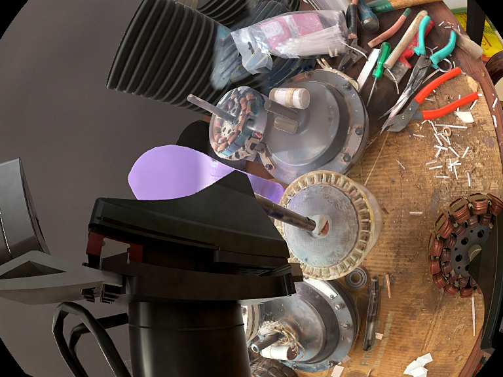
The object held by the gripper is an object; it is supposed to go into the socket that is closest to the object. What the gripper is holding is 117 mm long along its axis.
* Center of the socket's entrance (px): (318, 226)
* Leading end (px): (311, 225)
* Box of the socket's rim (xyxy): [307, 214, 328, 238]
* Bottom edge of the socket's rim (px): (320, 238)
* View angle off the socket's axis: 26°
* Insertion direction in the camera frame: [0.70, 0.07, 0.71]
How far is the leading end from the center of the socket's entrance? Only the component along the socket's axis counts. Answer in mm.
Can't tell exactly at this size: about 0 to 12 mm. A closer look would help.
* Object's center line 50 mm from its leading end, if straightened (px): (286, 230)
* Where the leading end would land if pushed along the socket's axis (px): (312, 225)
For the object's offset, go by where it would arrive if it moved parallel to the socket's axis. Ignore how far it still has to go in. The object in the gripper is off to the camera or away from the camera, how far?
Away from the camera, 6.7 mm.
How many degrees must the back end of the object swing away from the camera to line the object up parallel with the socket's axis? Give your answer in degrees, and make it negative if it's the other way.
-5
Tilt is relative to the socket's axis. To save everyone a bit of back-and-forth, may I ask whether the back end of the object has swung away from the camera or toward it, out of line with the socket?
Away
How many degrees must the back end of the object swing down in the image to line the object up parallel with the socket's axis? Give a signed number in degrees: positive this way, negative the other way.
19
